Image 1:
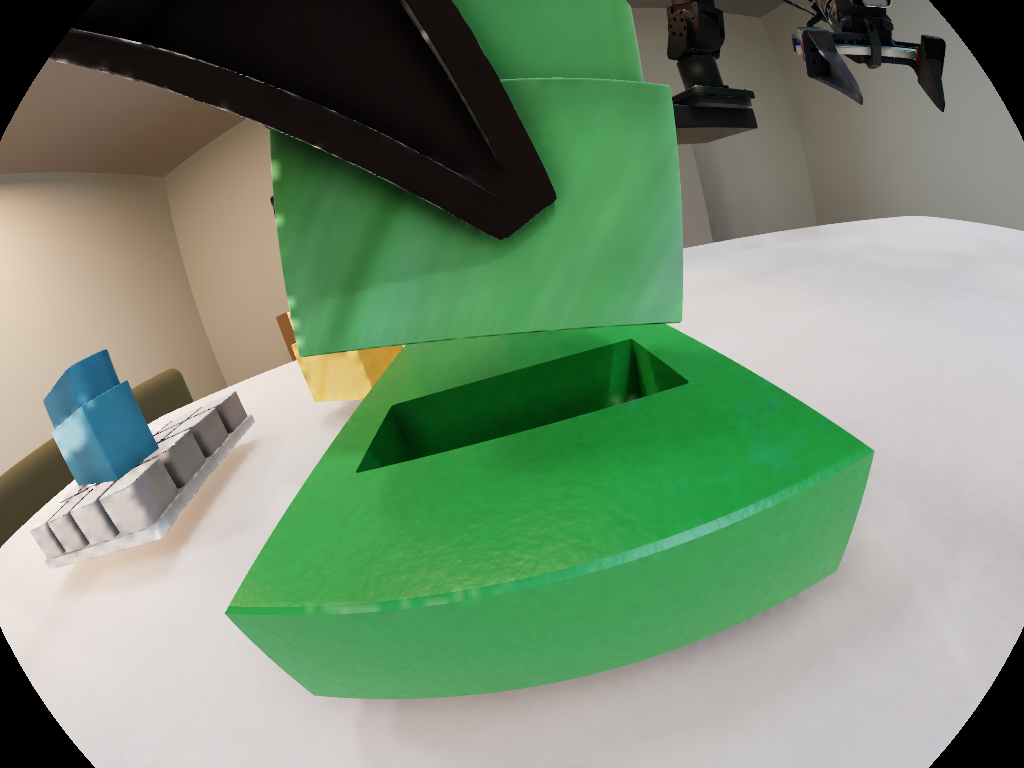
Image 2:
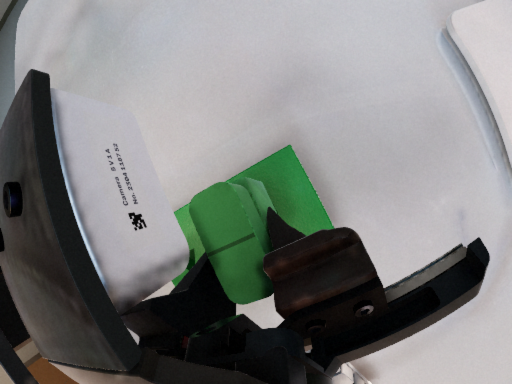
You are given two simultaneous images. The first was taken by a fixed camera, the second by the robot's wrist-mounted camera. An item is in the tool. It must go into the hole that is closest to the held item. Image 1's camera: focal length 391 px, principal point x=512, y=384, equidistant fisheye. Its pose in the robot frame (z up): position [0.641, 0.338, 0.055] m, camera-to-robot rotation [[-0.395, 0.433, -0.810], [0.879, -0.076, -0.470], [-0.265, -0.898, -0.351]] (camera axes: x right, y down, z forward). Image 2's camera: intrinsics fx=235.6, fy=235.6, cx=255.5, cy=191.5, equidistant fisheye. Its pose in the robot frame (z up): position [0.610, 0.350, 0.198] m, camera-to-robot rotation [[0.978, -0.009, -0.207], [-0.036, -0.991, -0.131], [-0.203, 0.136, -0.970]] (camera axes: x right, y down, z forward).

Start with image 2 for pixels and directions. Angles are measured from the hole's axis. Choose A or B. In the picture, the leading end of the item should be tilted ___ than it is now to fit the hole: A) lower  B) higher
B
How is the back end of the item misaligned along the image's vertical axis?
Tilted up
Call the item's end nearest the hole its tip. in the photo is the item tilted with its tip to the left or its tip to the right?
right
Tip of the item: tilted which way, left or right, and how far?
5° to the right
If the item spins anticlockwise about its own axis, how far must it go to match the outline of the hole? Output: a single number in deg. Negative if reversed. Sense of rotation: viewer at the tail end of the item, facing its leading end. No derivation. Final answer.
1
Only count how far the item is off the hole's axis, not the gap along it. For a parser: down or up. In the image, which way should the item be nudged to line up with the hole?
down
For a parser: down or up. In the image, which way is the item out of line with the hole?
up
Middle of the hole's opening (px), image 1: x=513, y=396
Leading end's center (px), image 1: x=488, y=316
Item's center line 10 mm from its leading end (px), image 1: x=483, y=262
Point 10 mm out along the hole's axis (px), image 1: x=500, y=351
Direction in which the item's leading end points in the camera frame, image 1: [0.08, 0.93, 0.36]
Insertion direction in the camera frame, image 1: [0.27, 0.90, 0.35]
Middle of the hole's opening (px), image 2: x=262, y=225
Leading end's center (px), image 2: x=261, y=230
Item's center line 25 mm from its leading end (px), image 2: x=250, y=235
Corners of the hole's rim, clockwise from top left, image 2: x=225, y=199, x=260, y=180, x=298, y=251, x=263, y=266
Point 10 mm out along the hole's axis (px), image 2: x=259, y=229
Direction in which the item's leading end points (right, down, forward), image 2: [0.28, 0.04, 0.96]
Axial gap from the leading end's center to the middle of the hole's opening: 18.0 mm
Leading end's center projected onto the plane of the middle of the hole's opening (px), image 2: x=265, y=224
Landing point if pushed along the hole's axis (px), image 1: x=514, y=403
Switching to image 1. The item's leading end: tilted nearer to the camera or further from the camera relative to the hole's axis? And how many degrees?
1° further
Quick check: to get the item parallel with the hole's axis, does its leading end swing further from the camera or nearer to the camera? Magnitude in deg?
1° nearer
